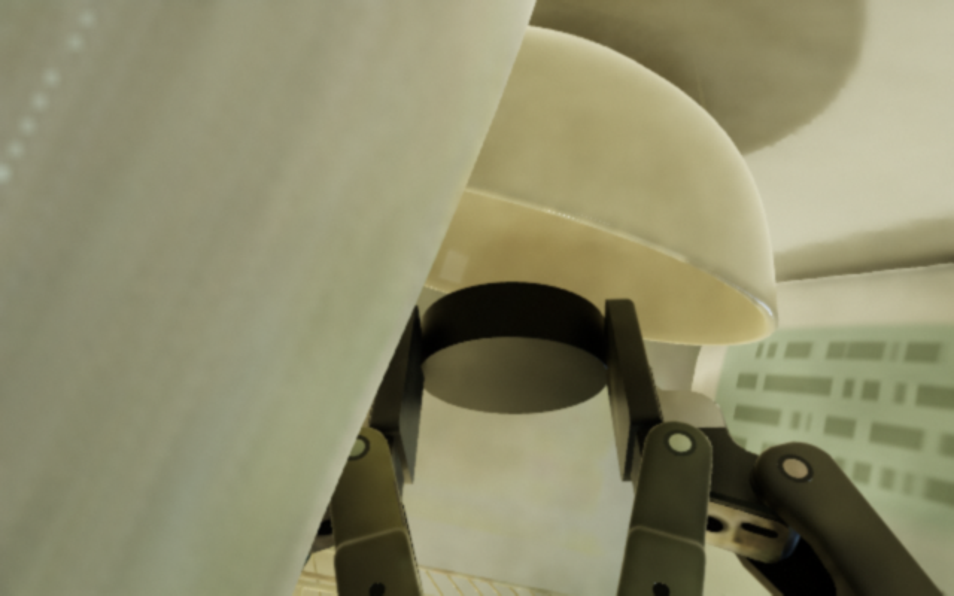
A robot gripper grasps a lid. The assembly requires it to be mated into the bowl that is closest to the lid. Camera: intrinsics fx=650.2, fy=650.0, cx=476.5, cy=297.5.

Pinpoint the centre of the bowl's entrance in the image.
[499, 272]

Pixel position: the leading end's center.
[512, 329]

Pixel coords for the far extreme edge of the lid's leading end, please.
[508, 367]

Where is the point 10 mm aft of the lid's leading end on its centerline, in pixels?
[512, 363]

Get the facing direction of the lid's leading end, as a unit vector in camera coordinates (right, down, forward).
[0.03, -0.86, 0.51]

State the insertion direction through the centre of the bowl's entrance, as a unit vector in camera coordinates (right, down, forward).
[0.26, -0.96, 0.13]

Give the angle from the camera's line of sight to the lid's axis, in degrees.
62

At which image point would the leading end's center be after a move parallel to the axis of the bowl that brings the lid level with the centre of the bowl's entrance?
[525, 280]

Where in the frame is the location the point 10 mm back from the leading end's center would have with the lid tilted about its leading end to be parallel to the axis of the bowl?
[502, 366]

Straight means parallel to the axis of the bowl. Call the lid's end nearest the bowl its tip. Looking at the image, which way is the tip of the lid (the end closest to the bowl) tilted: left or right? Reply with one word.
left

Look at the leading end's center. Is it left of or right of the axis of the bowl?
Right

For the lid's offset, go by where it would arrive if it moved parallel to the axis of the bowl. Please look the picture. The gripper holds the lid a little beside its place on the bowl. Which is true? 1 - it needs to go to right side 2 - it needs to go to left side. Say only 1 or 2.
2

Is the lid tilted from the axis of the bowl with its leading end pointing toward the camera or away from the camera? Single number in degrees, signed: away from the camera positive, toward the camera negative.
23

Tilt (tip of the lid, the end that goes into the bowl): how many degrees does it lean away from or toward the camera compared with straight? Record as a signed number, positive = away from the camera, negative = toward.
23°

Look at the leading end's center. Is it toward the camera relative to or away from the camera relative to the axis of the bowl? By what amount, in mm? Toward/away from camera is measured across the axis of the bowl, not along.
Unclear from this view: probably between 5.0 mm toward and 5.0 mm away. I'd look again from closer, or from another side.
